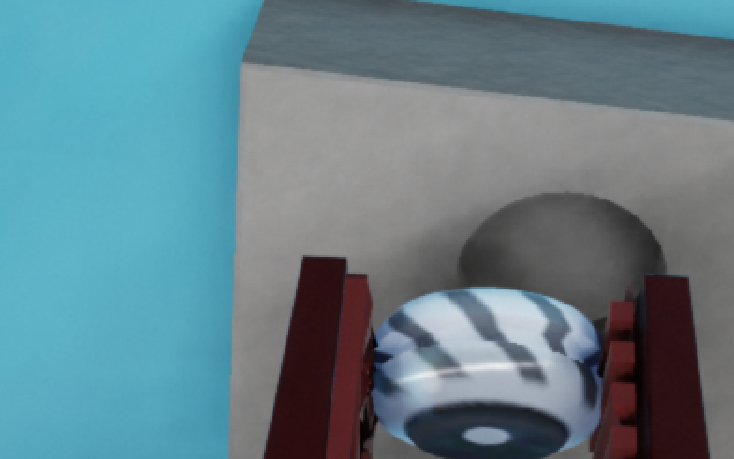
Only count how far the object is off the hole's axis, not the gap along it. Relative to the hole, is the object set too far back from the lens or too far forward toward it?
Too far forward toward the lens, 9 mm.

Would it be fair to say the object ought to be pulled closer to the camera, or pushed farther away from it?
pushed

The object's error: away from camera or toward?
Toward the camera.

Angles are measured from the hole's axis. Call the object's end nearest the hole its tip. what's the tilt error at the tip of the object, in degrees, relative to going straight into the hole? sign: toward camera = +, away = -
+26.6°

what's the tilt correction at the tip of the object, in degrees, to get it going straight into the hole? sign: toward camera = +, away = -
-26.6°

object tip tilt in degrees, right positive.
2.0

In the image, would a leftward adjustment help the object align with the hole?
No

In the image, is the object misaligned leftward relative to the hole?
Yes
